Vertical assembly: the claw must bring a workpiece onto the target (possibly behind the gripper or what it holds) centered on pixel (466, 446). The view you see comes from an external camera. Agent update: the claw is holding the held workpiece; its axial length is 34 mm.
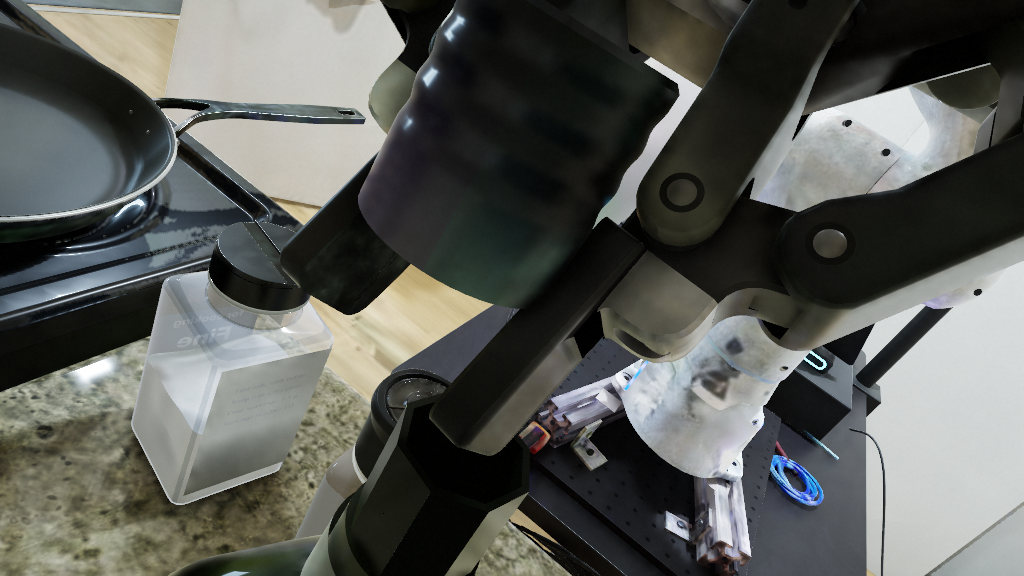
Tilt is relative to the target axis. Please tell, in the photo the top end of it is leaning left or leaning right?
right

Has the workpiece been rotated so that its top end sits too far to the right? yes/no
yes

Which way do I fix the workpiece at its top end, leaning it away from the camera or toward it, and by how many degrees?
Toward the camera, 8°

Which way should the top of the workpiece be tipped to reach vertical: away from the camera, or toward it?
toward

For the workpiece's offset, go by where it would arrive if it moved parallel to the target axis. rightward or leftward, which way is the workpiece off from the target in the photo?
leftward

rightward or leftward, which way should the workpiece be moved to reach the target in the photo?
rightward
